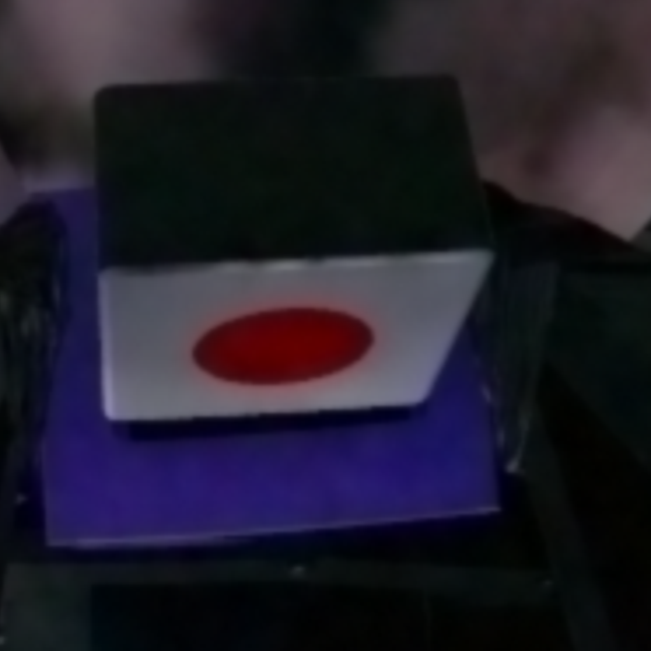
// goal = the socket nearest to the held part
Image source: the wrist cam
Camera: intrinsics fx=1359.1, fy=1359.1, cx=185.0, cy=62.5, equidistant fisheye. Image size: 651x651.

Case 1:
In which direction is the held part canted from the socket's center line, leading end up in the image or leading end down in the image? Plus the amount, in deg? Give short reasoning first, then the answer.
Leading end at [260, 336]
30 mm back along its center line: [278, 202]
If it were straight, that would be at [258, 309]
The difference has a component of 110.1 px up in the image
At about 10.19 px/mm, that's 110.1 / 10.19 = 10.8 mm
Its back end leans asin(10.8 / 30) = 21° that way, so its leading end points down in the image
=> Down, 21 deg
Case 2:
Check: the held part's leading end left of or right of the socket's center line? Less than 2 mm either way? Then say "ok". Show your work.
Leading end at [260, 336], socket at [263, 344]
Gap along the axis ≈ 5.7 mm
Pushed straight in, it lands at [260, 341]
Its miss has a component of 3.3 px left
Scale that way ≈ 8.26 px/mm
Offset = 3.3 / 8.26 = 0.4 mm
=> ok
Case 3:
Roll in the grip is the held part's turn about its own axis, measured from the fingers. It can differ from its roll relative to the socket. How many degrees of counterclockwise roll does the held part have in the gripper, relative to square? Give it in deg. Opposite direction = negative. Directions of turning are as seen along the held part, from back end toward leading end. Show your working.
Across its leading end, its midline runs from [101, 344] to [415, 327]
Square in the fingers, that would run from [101, 337] to [416, 334]
So it's rolled about 3° counterclockwise
=> +3
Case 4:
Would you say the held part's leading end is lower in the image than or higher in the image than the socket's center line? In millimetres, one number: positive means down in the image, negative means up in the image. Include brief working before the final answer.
Leading end at [260, 336], socket at [263, 344]
Gap along the axis ≈ 5.7 mm
Pushed straight in, it lands at [260, 341]
Its miss has a component of 3.0 px up in the image
Scale that way ≈ 8.17 px/mm
Offset = 3.0 / 8.17 = 0.4 mm
=> -0.4
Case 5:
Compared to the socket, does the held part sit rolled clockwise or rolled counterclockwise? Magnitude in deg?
0 deg
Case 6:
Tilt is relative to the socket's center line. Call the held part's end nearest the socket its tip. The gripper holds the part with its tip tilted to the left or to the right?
The tip is tilted to the left.
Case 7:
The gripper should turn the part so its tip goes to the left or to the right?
So the tip goes to the right.
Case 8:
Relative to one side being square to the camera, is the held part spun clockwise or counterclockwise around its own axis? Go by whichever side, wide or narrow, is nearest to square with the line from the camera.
Counterclockwise
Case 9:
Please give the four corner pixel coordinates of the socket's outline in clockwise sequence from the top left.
[101, 267], [412, 242], [428, 418], [112, 443]
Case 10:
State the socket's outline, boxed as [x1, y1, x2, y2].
[101, 242, 428, 443]
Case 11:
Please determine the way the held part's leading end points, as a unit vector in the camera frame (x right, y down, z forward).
[-0.01, 0.61, 0.79]
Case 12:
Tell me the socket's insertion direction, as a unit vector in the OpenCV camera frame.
[0.06, 0.29, 0.96]
